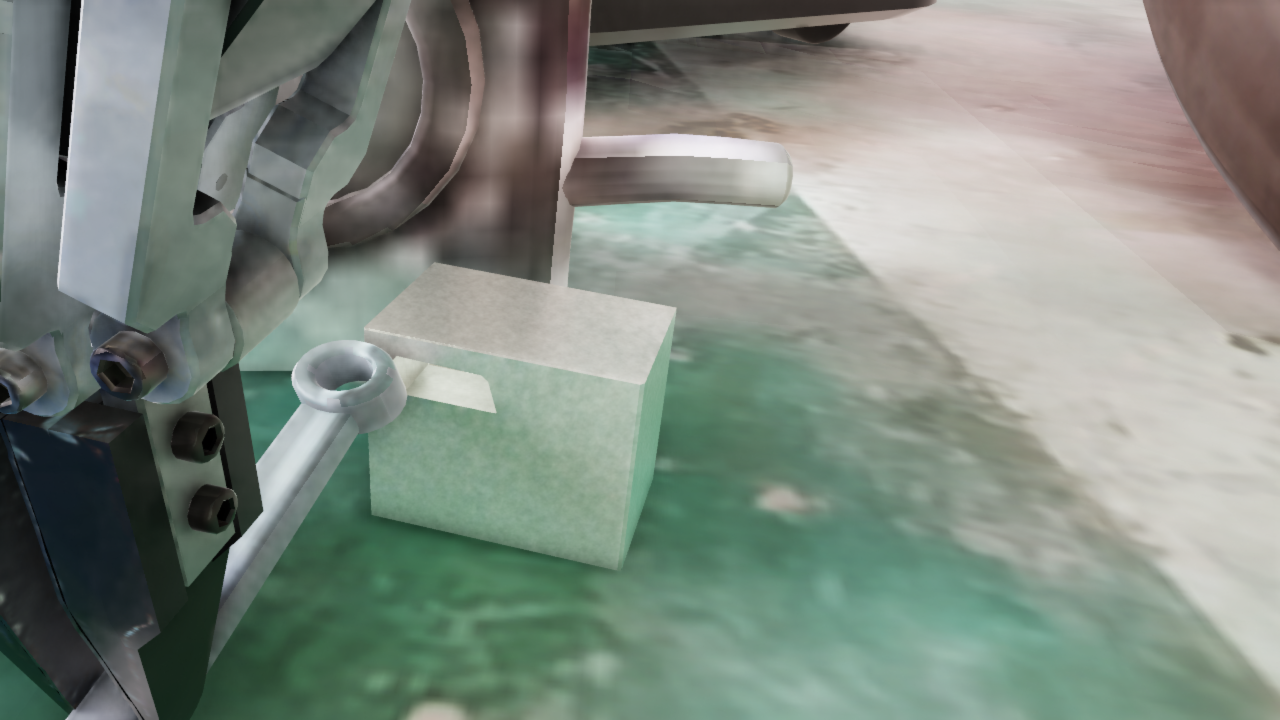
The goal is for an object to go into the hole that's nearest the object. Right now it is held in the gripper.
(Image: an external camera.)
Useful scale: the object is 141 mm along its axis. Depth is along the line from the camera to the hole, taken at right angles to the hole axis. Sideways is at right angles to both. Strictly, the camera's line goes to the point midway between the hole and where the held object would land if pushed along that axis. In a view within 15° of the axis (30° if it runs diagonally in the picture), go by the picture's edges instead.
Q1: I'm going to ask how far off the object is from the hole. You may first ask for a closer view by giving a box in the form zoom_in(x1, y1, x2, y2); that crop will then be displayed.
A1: zoom_in(170, 210, 560, 600)
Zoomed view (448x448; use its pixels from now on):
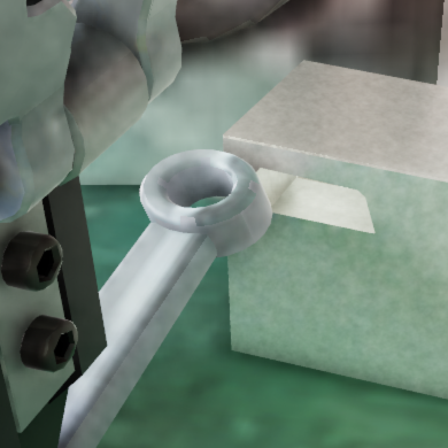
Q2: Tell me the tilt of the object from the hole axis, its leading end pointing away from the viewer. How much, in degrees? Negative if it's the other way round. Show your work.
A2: If it were straight, the object would be seen about 39° from end-on
It's seen about 49° from end-on
Its rear end leans 49 - 39 = 10° away from the viewer, so its leading end points toward the viewer
=> -10
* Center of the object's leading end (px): (229, 163)
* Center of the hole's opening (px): (315, 200)
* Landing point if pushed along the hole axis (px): (235, 158)
